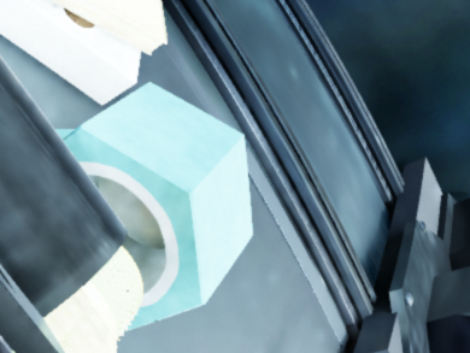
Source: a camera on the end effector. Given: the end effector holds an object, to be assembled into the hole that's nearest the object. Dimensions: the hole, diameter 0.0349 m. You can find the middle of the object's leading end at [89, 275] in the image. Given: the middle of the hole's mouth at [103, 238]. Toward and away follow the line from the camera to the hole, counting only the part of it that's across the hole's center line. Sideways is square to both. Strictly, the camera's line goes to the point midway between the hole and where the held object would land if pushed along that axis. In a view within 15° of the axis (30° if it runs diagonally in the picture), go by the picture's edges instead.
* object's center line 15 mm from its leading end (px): [52, 317]
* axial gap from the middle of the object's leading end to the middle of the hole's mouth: 21.7 mm
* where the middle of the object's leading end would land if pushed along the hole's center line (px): [139, 226]
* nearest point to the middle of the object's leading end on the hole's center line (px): [52, 285]

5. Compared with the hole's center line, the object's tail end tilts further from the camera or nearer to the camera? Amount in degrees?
nearer, 4°

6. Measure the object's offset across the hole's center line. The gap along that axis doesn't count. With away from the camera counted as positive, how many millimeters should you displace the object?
11.5 mm

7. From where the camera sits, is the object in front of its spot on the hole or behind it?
in front
